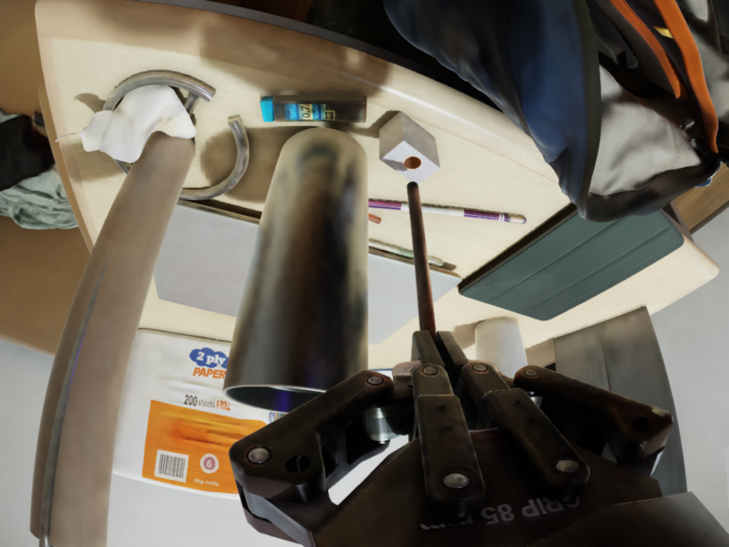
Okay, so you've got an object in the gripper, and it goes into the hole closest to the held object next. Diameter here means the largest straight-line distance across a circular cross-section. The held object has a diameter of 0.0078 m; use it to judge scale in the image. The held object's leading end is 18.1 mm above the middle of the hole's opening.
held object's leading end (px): (412, 185)
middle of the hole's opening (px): (412, 162)
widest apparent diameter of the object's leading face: 12 px
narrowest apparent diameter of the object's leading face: 9 px
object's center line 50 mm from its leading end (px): (419, 242)
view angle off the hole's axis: 42 degrees
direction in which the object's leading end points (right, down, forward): [0.01, -0.81, 0.59]
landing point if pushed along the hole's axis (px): (410, 167)
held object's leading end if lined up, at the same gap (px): (414, 181)

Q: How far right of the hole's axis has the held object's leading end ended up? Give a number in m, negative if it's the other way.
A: -0.002

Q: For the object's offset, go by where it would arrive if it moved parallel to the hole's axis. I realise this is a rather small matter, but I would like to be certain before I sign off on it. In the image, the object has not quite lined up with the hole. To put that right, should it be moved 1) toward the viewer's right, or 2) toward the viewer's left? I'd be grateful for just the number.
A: 1

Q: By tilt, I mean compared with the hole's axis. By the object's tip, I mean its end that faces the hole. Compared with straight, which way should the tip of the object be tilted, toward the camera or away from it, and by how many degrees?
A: Toward the camera, 4°

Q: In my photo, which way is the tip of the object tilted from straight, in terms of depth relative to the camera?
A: Away from the camera

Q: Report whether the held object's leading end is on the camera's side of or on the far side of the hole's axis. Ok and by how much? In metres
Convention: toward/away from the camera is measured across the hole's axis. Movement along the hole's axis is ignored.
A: far side, 0.004 m

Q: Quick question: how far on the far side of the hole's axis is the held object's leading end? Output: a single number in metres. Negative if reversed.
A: 0.004

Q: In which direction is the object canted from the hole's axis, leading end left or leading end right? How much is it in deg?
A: left, 2 degrees
